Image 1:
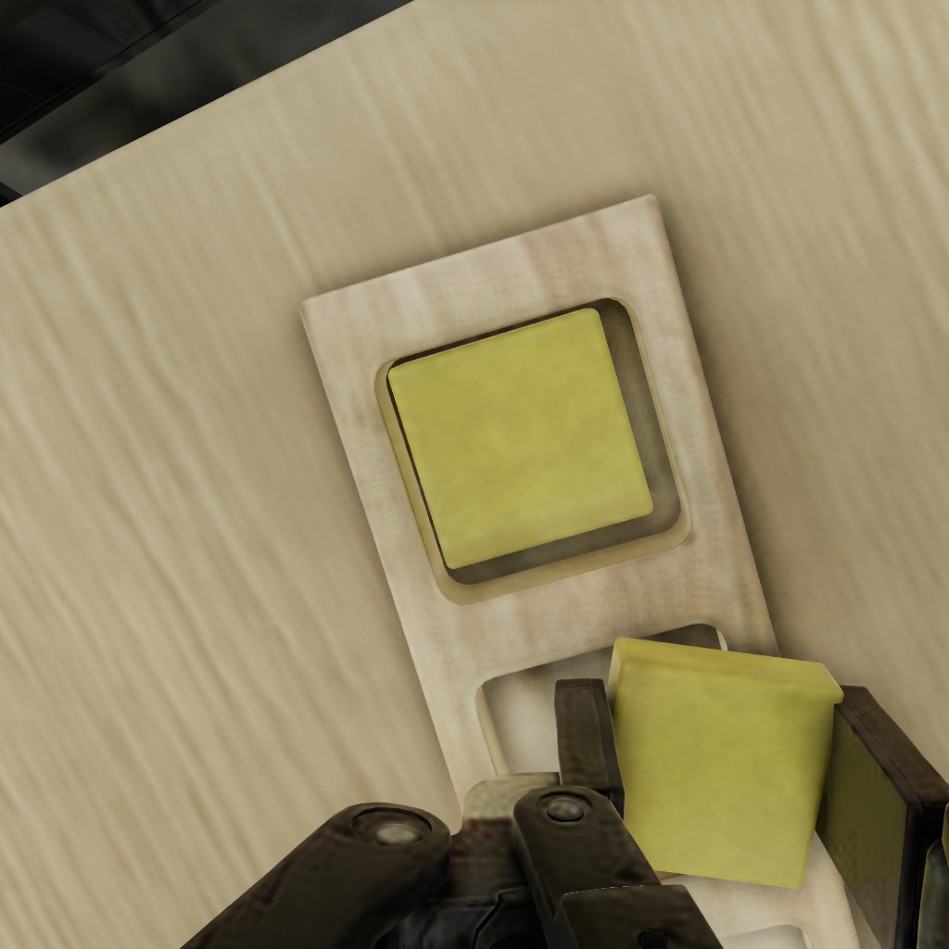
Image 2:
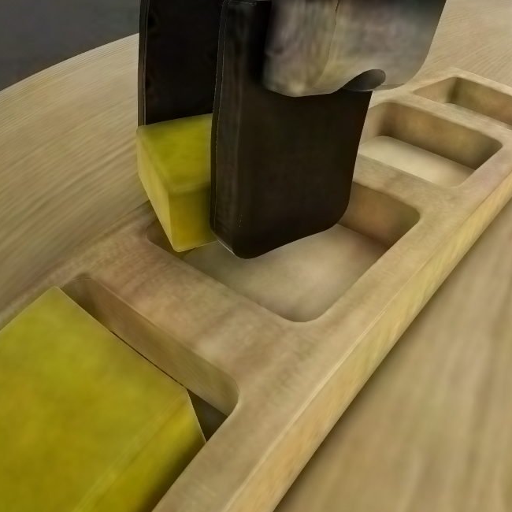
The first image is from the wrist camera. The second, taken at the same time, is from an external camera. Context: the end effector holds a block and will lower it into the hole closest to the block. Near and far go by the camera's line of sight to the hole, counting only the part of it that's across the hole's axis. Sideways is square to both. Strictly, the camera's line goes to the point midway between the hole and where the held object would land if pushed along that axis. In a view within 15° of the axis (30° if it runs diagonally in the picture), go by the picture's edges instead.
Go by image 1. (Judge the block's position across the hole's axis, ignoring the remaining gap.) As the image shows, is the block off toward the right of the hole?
Yes
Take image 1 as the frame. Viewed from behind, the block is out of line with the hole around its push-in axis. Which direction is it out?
Clockwise
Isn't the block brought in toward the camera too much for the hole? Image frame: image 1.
Yes
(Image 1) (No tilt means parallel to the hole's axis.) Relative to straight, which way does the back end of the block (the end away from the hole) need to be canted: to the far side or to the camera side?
Camera side
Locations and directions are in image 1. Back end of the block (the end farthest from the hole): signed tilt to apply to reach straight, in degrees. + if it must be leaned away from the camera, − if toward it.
-4.2°
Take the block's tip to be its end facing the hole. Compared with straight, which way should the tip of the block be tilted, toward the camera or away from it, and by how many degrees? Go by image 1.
Away from the camera, 4.2°
